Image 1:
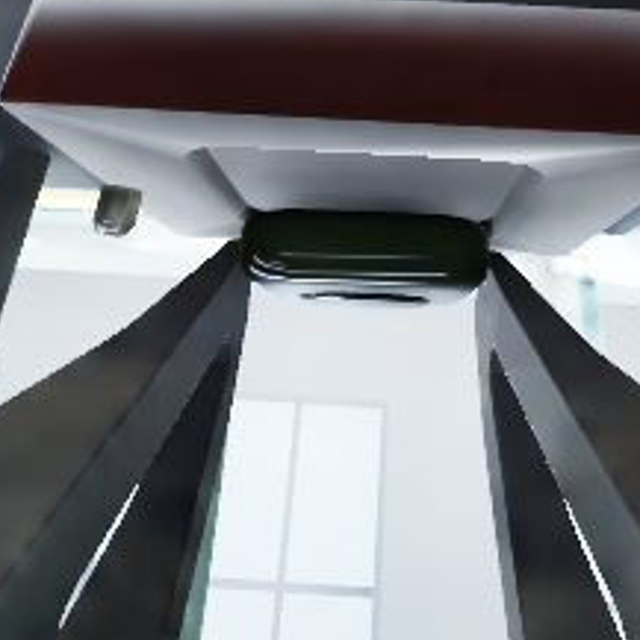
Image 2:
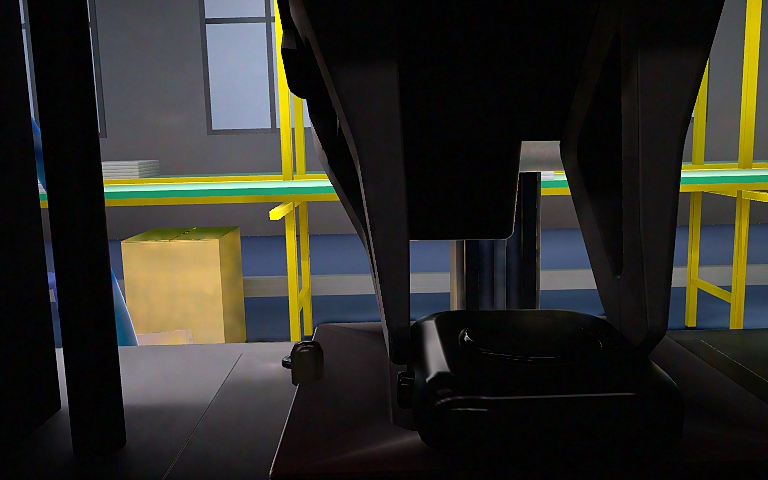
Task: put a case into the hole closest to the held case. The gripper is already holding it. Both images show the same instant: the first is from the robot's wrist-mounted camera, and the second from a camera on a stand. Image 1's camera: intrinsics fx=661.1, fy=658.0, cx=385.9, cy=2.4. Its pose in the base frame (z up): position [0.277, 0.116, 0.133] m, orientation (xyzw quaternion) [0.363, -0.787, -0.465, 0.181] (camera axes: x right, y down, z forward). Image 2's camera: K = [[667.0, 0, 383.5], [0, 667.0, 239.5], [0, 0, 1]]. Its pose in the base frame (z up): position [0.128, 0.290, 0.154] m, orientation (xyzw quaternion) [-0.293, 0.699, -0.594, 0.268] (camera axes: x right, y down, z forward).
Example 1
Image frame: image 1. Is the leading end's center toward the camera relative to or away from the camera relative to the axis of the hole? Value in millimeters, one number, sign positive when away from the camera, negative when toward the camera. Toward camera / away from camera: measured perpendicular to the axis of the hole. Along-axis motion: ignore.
16.9
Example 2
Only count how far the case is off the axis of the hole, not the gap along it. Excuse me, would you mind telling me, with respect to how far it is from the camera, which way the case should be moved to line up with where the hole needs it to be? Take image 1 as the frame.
Nearer the camera
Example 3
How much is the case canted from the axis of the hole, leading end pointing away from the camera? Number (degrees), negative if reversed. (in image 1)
-2
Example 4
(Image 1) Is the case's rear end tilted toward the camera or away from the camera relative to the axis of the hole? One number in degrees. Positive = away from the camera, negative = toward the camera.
2
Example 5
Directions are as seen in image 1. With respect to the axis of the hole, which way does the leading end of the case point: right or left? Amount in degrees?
1° left
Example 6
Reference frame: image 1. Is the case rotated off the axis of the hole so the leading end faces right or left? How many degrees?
1° left
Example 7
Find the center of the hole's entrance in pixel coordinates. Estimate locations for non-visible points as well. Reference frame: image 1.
(366, 204)
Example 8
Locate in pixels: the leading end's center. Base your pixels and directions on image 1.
(367, 233)
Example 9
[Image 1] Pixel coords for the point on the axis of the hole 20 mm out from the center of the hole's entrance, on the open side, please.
(356, 348)
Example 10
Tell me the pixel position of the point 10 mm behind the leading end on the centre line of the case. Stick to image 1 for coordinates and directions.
(364, 295)
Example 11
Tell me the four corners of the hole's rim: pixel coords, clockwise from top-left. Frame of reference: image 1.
(167, 143), (559, 164), (495, 243), (244, 229)
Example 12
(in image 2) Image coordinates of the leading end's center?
(525, 399)
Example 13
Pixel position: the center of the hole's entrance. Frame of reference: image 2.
(506, 371)
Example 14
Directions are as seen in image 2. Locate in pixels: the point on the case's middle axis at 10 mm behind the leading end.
(527, 342)
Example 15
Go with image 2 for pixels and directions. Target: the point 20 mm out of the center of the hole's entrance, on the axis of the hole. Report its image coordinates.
(506, 269)
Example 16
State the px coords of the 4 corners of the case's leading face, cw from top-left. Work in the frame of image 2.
(405, 354), (596, 352), (703, 465), (420, 469)
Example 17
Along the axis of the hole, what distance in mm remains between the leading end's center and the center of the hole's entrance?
1.2 mm
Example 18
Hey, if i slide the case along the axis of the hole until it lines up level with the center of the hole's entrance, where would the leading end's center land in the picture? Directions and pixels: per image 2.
(525, 406)
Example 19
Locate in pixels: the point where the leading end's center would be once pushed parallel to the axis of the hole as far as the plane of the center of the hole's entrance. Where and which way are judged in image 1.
(368, 226)
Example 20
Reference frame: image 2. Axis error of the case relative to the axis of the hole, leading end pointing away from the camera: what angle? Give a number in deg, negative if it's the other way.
1
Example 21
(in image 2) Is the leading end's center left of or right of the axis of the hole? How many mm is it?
3.4 mm right
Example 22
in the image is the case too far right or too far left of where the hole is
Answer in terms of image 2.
too far right
